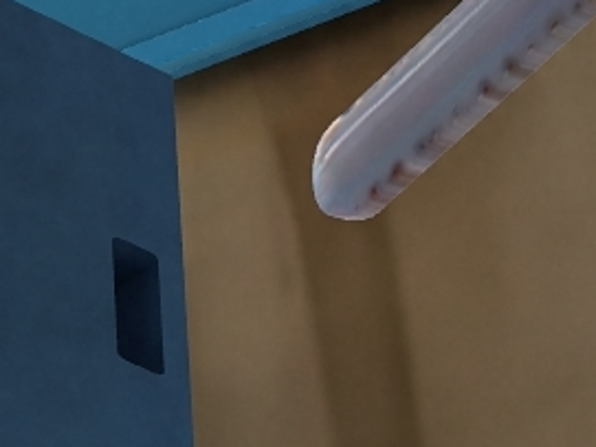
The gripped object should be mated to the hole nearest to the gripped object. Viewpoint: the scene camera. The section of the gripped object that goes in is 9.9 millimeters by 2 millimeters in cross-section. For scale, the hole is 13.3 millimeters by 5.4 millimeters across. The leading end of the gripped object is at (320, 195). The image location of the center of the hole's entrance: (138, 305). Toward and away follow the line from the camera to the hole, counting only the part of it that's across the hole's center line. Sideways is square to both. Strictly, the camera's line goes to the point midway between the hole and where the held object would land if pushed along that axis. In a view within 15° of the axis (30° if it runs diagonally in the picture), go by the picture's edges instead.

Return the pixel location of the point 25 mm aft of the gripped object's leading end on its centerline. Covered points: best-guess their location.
(497, 32)
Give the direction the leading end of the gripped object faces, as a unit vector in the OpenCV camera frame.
[-0.54, 0.52, 0.66]
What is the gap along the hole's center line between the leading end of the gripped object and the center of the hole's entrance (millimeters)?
22.9 mm
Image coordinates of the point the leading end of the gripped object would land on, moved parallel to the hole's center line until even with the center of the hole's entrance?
(150, 316)
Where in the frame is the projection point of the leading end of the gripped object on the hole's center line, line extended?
(308, 183)
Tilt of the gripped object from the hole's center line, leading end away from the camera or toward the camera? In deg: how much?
Away, 2°
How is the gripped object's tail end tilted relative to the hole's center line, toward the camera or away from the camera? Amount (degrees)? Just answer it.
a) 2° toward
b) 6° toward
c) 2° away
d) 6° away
a
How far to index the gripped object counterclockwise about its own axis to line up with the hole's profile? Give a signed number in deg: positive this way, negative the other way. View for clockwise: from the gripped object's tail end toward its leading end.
-8
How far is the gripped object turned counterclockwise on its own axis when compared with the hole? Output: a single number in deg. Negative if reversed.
8
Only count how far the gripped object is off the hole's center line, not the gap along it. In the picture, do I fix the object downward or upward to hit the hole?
Fix it upward in the picture.
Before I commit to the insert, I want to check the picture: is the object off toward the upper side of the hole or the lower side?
It's off toward the lower side in the picture.
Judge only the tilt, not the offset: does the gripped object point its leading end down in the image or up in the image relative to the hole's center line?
Down
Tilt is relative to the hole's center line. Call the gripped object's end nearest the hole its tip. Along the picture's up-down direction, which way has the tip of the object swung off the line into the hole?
Downward
